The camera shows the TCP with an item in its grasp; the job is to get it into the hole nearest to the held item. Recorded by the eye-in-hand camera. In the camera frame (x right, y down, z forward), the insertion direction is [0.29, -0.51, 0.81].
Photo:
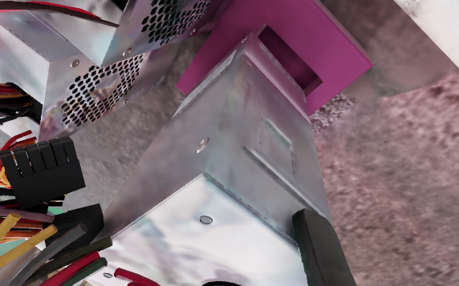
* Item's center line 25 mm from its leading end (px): (237, 108)
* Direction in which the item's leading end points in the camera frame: [0.09, -0.58, 0.81]
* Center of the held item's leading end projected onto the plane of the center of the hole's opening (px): (245, 89)
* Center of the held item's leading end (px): (241, 94)
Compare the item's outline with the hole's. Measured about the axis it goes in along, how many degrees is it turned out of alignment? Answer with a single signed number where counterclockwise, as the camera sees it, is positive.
-7 degrees
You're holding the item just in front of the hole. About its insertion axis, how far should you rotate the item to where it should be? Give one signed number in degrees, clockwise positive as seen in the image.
-7°
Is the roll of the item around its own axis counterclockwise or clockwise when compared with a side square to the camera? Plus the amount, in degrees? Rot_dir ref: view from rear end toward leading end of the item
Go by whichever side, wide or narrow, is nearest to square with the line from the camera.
33 deg clockwise
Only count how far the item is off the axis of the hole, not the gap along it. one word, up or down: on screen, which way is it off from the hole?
down
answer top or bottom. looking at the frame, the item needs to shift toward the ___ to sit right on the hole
top
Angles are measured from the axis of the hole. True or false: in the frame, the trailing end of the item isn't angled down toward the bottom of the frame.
False
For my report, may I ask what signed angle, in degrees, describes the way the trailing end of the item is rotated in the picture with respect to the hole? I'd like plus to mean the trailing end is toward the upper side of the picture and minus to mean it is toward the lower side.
-4°
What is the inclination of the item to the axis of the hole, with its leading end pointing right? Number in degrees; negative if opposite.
-12
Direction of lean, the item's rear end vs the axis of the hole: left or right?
Right
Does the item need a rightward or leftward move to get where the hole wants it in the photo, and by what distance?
Rightward, 13.5 mm
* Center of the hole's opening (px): (259, 88)
